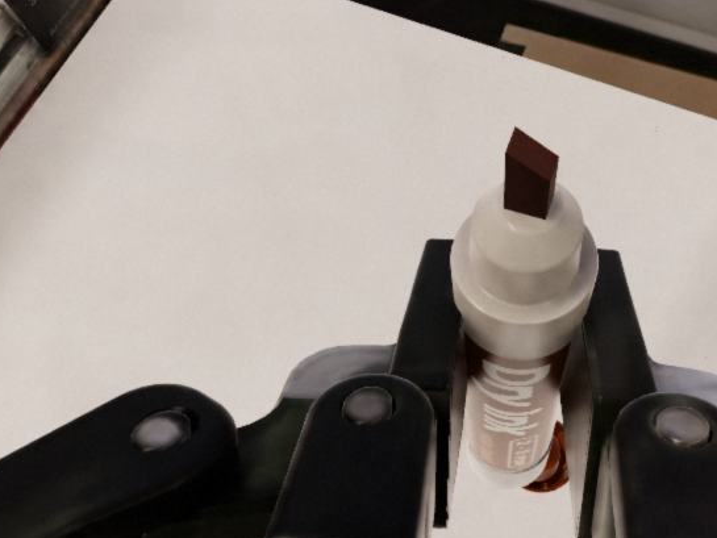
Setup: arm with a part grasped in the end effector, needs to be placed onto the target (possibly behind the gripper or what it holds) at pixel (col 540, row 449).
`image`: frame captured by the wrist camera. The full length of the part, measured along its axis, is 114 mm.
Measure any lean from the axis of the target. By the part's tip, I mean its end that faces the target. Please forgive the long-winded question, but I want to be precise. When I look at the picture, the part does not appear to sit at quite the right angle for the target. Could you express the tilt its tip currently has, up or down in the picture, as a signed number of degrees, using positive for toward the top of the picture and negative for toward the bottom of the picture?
-4.4°

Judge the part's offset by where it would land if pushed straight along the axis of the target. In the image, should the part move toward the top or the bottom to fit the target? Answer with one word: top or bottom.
top

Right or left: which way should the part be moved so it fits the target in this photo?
right
